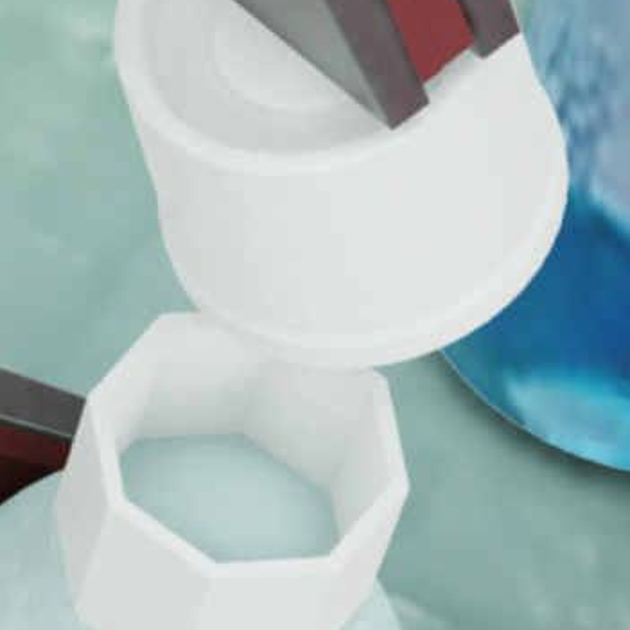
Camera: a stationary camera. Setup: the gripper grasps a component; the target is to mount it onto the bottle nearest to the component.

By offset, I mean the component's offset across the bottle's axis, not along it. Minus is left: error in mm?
2.8 mm

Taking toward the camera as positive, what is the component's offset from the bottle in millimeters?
-9.3 mm

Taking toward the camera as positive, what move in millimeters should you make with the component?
9.3 mm

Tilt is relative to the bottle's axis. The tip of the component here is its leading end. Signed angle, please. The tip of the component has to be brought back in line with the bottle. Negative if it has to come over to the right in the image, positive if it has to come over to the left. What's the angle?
21°

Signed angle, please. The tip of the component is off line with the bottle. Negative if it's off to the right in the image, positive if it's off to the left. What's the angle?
-21°

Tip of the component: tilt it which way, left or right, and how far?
21° to the left
